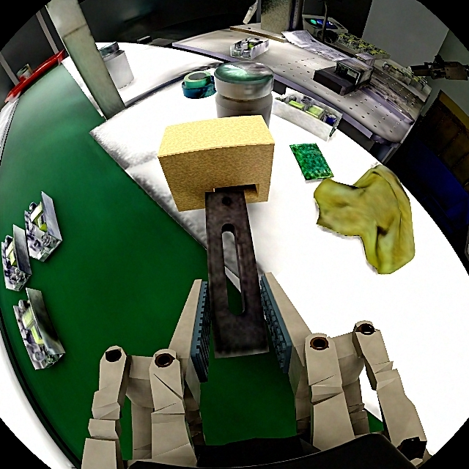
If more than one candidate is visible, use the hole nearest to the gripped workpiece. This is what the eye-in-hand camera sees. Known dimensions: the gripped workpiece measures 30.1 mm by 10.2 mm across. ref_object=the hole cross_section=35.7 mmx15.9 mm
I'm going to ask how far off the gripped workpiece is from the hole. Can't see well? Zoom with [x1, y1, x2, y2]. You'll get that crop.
[140, 150, 350, 360]
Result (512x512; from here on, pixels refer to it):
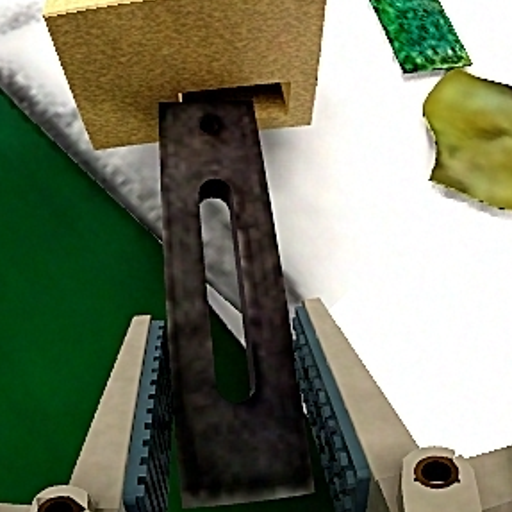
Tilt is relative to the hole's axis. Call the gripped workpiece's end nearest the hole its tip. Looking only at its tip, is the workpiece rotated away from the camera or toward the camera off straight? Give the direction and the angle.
Toward the camera, 1.8°
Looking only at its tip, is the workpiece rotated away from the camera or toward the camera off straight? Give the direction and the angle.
Toward the camera, 1.8°
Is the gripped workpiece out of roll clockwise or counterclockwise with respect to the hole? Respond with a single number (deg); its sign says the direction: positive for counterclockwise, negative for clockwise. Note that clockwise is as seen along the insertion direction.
-6.8
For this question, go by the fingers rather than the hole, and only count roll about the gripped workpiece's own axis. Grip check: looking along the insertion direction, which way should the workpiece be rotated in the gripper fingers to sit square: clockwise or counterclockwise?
Counterclockwise
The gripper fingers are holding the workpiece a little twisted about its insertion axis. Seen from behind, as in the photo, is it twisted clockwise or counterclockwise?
Clockwise
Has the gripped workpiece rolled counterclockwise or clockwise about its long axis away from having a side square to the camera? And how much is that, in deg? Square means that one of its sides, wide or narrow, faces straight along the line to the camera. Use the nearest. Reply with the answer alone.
6.2 degrees clockwise
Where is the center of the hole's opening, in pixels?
x=235, y=104
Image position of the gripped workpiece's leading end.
x=205, y=111
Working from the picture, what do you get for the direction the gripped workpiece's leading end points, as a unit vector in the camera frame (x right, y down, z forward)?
[-0.10, -0.86, 0.50]
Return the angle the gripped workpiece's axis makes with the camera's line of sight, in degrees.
48.8
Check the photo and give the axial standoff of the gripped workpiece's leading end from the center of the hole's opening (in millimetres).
1.6
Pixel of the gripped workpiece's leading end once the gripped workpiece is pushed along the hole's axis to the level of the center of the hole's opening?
x=204, y=108
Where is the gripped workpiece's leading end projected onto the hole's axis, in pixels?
x=236, y=107
